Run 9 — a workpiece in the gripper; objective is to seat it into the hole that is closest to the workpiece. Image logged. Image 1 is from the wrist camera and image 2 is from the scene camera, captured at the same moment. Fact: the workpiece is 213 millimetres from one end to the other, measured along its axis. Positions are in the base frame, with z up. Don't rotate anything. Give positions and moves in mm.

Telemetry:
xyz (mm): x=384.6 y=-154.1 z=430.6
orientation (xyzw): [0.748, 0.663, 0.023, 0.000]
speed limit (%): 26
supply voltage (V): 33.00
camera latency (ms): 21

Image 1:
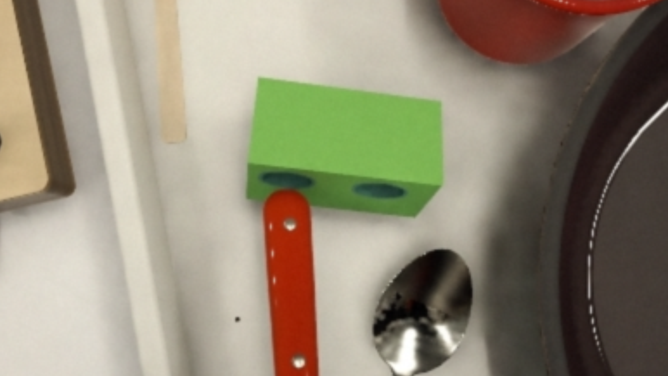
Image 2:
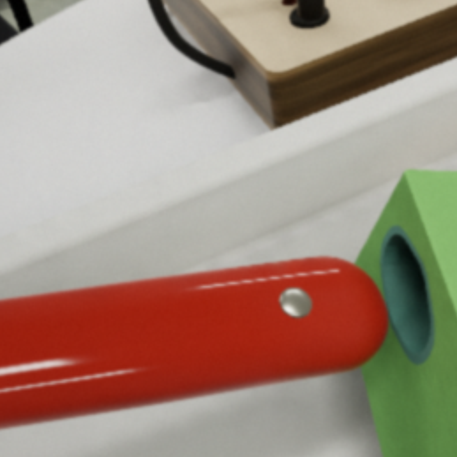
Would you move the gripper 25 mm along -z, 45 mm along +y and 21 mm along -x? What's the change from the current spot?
x=-21.0 y=45.0 z=-25.0
